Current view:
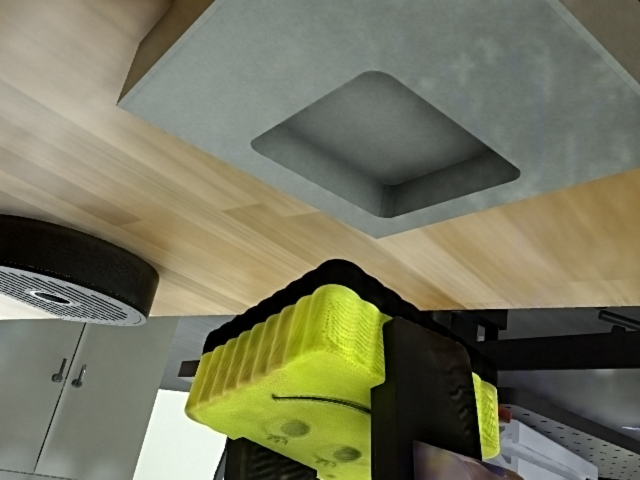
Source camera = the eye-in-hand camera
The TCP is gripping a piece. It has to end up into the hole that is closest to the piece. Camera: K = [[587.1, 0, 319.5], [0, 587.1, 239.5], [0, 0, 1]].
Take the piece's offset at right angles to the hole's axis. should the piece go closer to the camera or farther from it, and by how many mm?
farther from the camera, 1 mm
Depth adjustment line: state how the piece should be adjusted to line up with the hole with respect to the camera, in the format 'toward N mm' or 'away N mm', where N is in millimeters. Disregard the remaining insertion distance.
away 1 mm
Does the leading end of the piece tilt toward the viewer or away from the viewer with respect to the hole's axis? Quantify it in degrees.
away, 19 deg
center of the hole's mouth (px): (380, 159)
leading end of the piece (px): (347, 351)
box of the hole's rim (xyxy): [243, 64, 529, 220]
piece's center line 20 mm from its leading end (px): (335, 432)
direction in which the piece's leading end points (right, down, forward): [0.16, -0.74, 0.65]
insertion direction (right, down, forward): [0.19, -0.91, 0.37]
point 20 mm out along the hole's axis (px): (368, 226)
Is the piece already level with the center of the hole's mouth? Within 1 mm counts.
no
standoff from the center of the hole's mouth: 53 mm
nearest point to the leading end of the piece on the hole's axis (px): (347, 351)
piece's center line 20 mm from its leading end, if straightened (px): (332, 439)
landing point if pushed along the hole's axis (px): (380, 158)
